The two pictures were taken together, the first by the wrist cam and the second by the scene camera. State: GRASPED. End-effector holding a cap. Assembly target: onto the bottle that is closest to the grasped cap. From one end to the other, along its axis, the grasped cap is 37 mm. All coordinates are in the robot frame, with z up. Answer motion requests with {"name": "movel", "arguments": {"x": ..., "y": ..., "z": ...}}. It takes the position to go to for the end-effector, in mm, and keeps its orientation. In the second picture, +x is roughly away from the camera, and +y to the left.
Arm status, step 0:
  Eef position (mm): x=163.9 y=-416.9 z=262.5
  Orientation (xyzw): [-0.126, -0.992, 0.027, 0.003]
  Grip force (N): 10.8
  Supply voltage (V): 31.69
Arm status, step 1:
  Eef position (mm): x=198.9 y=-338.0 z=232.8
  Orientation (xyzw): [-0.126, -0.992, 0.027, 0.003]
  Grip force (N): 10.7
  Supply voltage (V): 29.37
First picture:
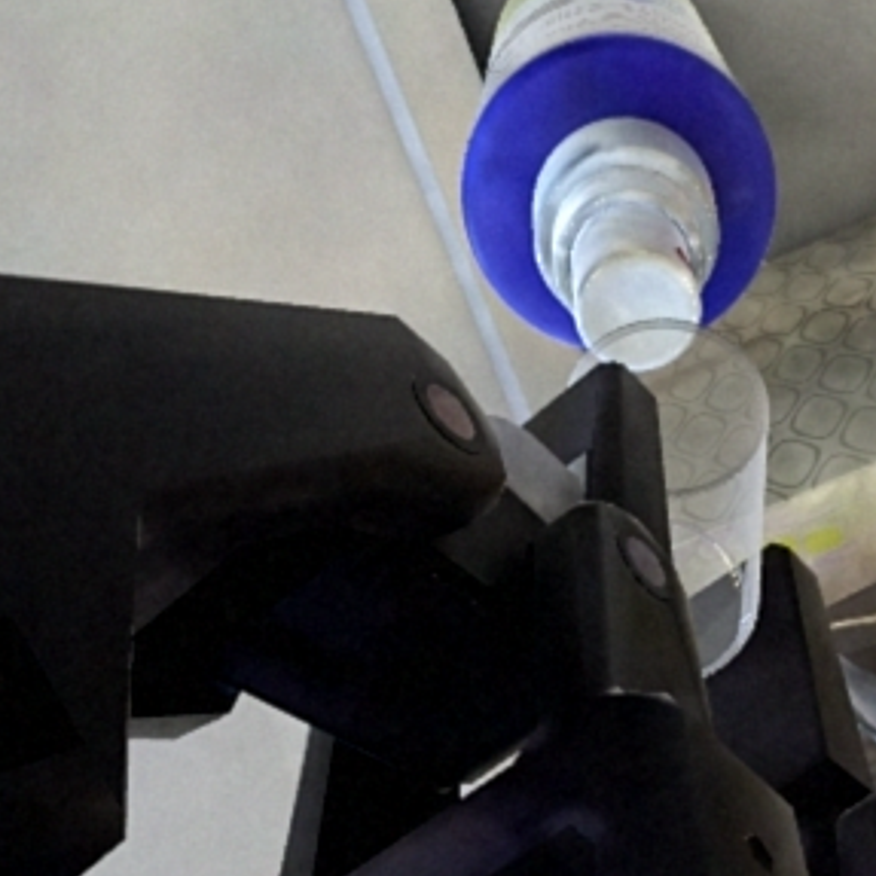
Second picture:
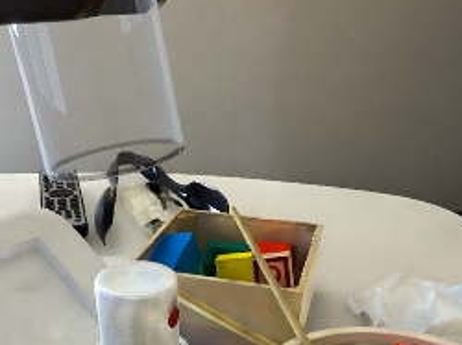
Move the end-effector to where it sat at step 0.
{"name": "movel", "arguments": {"x": 163.9, "y": -416.9, "z": 262.5}}
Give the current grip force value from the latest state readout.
10.7 N
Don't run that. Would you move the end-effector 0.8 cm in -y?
{"name": "movel", "arguments": {"x": 198.9, "y": -346.0, "z": 232.8}}
